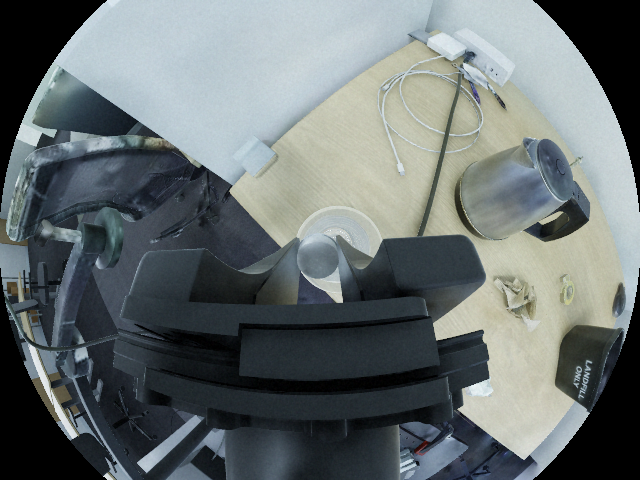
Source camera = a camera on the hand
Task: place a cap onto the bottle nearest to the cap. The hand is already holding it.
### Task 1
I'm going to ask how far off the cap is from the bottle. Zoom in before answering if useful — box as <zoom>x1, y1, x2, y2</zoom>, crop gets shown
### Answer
<zoom>260, 200, 360, 300</zoom>
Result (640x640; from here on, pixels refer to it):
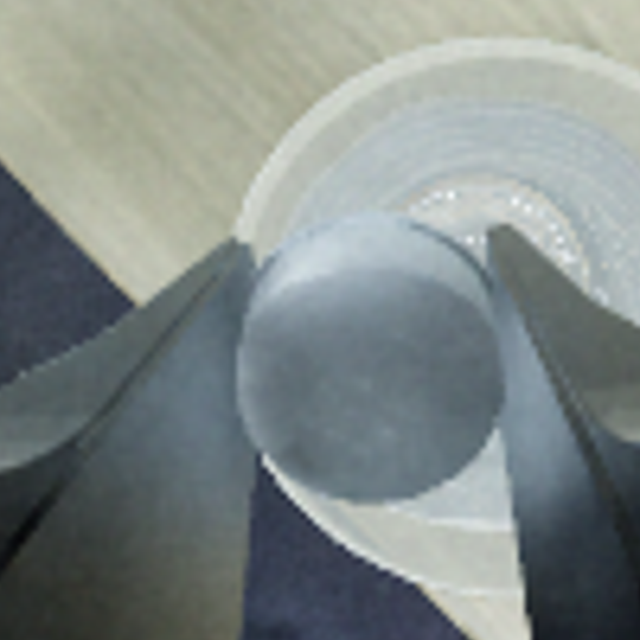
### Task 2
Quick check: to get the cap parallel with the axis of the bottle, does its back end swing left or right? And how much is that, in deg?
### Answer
5 degrees left
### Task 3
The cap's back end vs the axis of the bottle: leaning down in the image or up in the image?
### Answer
Down
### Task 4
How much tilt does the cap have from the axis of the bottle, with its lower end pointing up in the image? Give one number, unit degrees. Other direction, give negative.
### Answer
+25
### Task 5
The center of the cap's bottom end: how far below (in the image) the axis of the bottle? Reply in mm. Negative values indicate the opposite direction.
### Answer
+6.2
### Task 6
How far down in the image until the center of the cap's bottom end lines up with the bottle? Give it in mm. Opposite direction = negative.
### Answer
-6.2
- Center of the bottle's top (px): (475, 286)
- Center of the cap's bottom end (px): (372, 341)
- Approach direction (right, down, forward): [0.11, 0.09, 0.99]
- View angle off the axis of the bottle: 5 degrees
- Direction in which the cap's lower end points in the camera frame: [0.02, -0.35, 0.94]
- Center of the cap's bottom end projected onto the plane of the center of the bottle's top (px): (381, 343)
